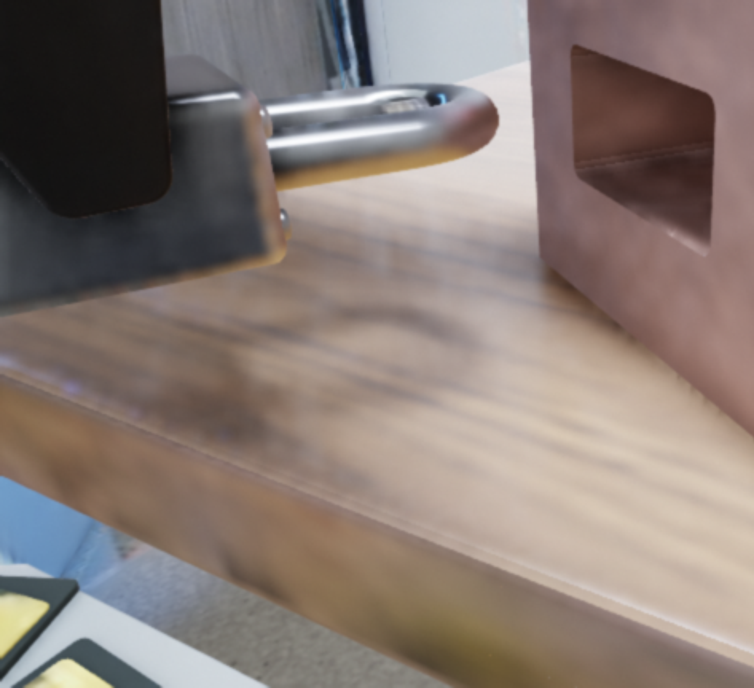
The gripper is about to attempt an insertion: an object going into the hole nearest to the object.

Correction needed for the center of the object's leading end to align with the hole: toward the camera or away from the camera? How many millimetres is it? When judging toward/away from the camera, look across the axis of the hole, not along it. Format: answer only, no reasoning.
6.7 mm toward

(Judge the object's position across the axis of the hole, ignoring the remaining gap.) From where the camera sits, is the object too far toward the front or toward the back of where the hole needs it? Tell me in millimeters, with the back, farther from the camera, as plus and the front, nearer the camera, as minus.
+6.7 mm

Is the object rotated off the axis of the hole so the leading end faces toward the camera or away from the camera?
away

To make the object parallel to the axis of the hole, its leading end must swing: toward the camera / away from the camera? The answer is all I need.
toward

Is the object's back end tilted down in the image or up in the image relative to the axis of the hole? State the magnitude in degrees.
0.8° down

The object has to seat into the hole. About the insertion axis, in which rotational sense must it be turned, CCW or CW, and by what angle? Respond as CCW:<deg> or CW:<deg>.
CW:3.6

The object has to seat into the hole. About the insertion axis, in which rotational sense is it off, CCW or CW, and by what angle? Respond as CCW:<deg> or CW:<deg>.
CCW:3.6

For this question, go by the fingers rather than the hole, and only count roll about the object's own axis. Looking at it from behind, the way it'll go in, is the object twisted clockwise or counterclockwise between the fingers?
clockwise

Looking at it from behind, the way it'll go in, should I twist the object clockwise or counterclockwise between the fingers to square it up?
counterclockwise

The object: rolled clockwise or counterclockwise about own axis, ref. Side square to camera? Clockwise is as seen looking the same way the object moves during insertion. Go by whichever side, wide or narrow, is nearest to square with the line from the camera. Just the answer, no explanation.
clockwise
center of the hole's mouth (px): x=633, y=142
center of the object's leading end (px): x=490, y=110
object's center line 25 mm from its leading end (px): x=309, y=136
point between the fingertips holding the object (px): x=96, y=178
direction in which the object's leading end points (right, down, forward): [0.87, -0.24, 0.43]
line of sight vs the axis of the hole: 63.0°
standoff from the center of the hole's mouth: 18.1 mm
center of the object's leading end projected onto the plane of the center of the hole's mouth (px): x=607, y=95
